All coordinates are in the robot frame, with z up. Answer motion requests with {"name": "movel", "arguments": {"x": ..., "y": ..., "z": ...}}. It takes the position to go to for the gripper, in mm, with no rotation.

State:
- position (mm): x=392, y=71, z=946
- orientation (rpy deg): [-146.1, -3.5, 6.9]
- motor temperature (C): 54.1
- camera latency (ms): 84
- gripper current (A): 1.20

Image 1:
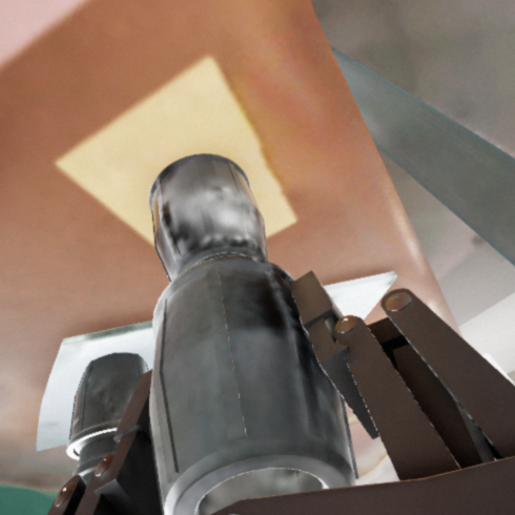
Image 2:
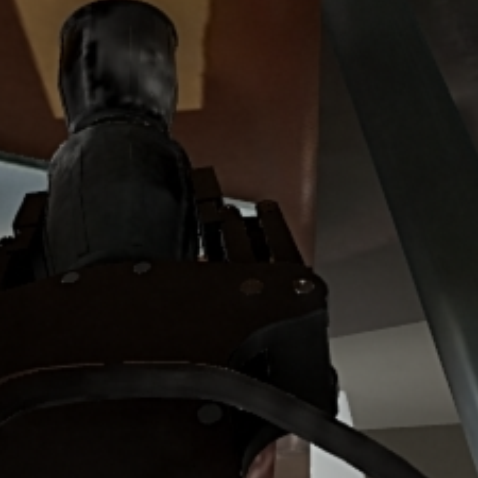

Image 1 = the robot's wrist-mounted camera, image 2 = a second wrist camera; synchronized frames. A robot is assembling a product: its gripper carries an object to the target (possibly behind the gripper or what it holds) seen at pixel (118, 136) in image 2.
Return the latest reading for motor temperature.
54.1 C
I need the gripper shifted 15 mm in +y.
{"name": "movel", "arguments": {"x": 392, "y": 86, "z": 946}}
